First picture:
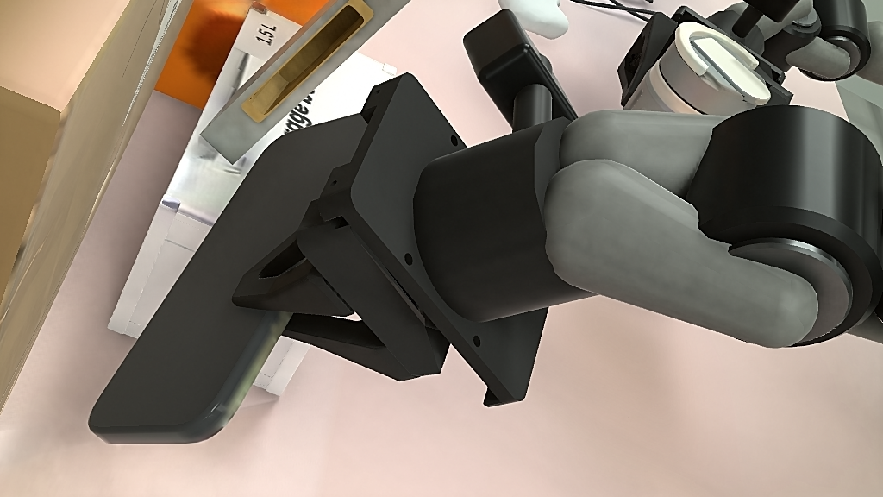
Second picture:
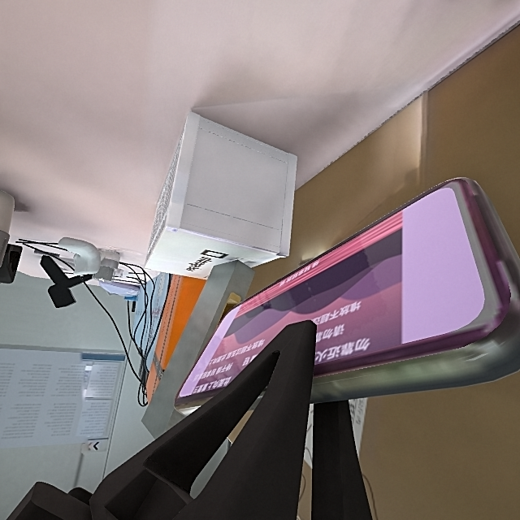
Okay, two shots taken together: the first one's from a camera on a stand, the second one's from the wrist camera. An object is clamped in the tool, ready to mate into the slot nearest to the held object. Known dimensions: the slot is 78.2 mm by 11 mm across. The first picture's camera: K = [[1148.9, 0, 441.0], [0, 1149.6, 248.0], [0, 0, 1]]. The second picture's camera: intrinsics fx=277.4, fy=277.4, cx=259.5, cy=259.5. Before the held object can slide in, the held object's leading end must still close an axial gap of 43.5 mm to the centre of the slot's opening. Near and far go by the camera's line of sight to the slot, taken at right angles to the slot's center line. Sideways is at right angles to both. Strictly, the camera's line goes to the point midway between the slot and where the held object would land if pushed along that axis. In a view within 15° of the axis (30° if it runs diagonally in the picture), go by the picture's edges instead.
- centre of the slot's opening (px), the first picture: (304, 62)
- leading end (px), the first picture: (336, 126)
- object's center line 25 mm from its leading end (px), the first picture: (312, 165)
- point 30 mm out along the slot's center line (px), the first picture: (282, 90)
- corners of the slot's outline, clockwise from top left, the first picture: (247, 100), (348, 3), (366, 20), (264, 116)
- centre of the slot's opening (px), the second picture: (216, 342)
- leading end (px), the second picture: (206, 356)
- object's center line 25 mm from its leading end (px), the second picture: (225, 348)
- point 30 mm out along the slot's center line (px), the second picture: (235, 346)
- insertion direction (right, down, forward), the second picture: [-0.59, 0.13, 0.80]
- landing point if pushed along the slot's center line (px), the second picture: (182, 348)
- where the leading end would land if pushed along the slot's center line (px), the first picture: (365, 83)
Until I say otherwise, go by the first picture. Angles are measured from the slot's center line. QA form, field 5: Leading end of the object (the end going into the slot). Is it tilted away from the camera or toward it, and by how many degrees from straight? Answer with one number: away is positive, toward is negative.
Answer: -18°
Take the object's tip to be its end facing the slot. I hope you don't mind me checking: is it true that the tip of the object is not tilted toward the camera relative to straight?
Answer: No
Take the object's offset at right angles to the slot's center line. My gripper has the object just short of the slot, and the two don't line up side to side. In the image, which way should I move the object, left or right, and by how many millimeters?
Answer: Left, 28.6 mm
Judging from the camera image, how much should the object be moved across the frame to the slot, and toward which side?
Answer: 28.6 mm toward the left
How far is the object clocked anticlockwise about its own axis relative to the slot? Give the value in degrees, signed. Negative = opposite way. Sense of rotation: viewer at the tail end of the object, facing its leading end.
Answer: -16
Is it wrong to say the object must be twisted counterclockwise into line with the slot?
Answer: No
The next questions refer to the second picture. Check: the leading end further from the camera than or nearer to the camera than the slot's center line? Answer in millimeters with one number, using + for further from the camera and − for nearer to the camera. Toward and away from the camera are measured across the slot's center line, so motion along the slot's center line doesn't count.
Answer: -28.1
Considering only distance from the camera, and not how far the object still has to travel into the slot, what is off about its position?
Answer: It is too close to the camera
